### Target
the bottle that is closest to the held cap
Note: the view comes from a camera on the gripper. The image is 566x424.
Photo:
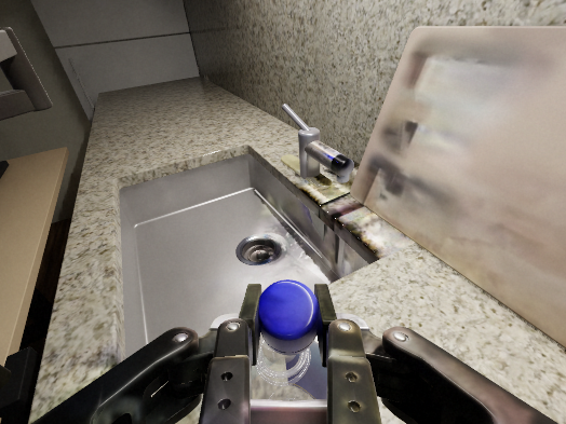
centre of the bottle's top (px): (278, 330)
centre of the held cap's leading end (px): (289, 324)
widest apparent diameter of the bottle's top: 45 px
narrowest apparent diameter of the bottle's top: 42 px
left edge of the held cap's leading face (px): (260, 328)
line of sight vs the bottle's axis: 30°
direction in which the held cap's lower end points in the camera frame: [0.07, 0.70, 0.71]
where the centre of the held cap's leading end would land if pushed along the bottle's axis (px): (289, 333)
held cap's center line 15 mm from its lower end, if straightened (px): (287, 307)
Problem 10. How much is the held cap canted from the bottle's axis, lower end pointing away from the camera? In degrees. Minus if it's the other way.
+10
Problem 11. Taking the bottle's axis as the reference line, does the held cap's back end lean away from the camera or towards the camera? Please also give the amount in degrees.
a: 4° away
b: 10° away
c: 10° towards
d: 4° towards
c
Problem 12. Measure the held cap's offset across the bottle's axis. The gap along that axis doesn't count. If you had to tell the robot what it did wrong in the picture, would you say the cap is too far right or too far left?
I'd say it's too far right.
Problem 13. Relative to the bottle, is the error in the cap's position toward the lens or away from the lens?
Toward the lens
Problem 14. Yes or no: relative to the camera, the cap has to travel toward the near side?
No
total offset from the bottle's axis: 6.7 mm
